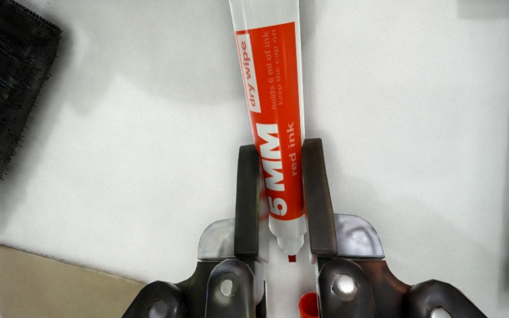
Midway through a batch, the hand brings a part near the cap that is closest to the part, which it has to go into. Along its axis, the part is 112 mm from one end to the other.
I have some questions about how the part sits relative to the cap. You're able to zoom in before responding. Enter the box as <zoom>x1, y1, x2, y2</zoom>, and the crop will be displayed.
<zoom>240, 168, 390, 318</zoom>
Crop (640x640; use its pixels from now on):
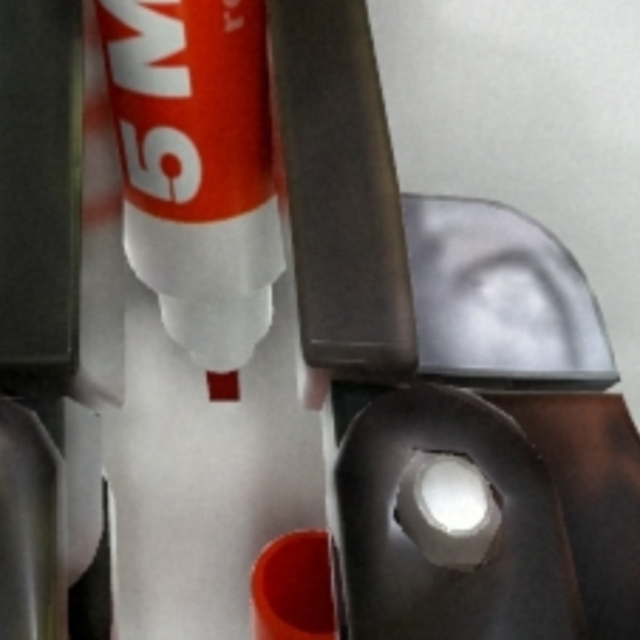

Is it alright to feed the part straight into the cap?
No. Swing the part's rear end 10° further from the camera, pivoting on its leading end. Move the part 7 mm to the right and 2 mm nearer to the camera. Then guide it straight in.
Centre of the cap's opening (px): (316, 583)
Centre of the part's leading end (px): (224, 389)
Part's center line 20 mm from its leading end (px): (209, 251)
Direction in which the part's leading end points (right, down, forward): [0.15, 0.86, 0.48]
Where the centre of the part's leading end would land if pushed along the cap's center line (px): (252, 570)
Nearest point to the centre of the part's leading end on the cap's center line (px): (293, 399)
